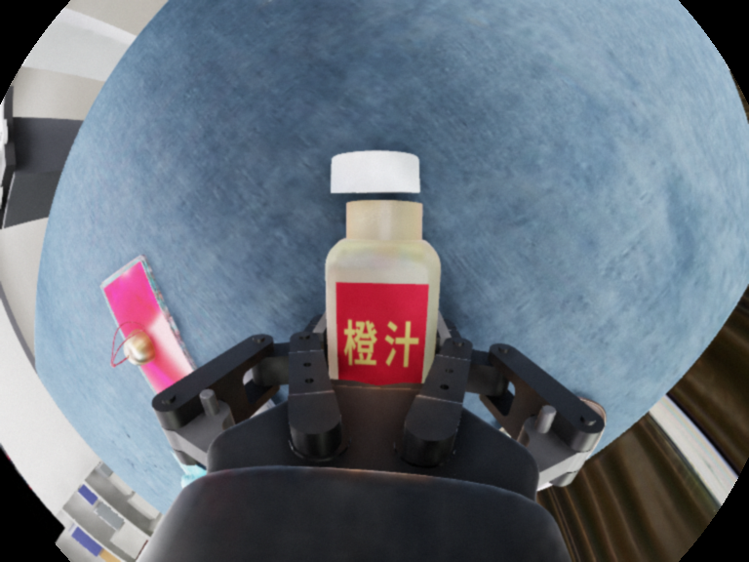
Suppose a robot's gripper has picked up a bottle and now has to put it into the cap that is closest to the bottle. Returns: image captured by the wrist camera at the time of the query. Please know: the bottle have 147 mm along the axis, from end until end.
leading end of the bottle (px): (384, 203)
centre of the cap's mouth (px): (375, 192)
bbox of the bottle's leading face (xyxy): [346, 200, 422, 206]
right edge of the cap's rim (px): (415, 192)
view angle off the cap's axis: 90°
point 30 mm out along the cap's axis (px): (375, 257)
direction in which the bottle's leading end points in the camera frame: [0.01, -0.98, -0.18]
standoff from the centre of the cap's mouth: 5.4 mm
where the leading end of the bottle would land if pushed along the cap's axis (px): (384, 192)
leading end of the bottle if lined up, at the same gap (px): (375, 204)

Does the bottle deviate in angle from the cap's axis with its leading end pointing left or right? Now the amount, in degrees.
1° right

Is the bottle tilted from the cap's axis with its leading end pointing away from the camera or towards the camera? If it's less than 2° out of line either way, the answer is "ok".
away

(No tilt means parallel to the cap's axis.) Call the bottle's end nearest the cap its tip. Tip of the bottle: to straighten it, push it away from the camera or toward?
Toward
